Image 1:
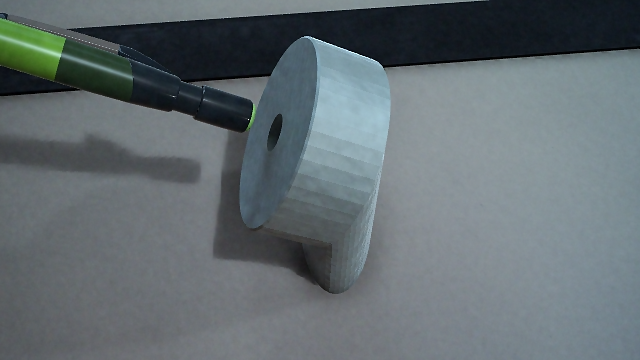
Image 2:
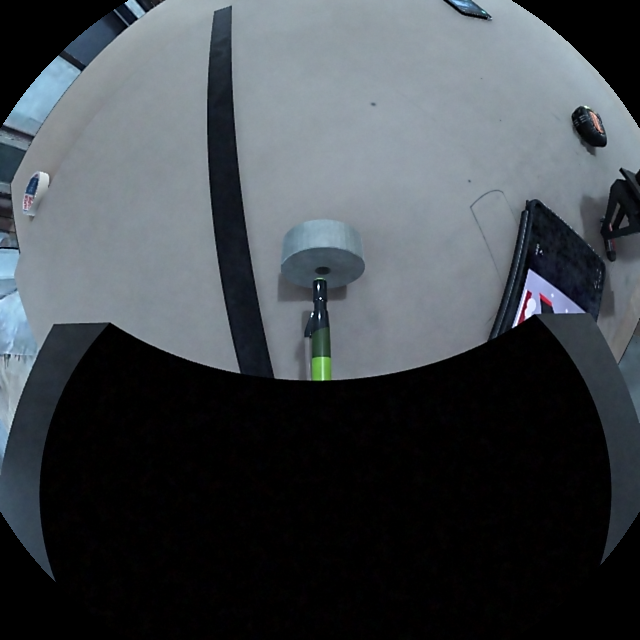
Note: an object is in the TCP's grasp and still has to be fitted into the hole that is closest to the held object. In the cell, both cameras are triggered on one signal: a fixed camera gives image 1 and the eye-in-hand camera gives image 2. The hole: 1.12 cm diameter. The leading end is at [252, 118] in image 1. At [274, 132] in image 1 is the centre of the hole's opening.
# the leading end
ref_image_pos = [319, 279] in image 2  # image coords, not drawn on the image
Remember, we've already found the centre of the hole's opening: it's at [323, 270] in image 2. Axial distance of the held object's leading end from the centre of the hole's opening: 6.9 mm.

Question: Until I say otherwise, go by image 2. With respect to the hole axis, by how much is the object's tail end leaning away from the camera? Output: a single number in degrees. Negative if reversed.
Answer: 0
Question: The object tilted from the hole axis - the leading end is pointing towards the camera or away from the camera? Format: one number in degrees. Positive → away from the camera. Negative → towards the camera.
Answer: 0
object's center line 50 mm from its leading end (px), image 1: [68, 62]
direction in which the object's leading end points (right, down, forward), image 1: [0.90, 0.25, 0.36]
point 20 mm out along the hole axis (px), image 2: [323, 298]
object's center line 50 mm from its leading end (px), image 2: [321, 355]
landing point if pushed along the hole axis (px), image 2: [319, 270]
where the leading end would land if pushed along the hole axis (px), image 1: [275, 125]
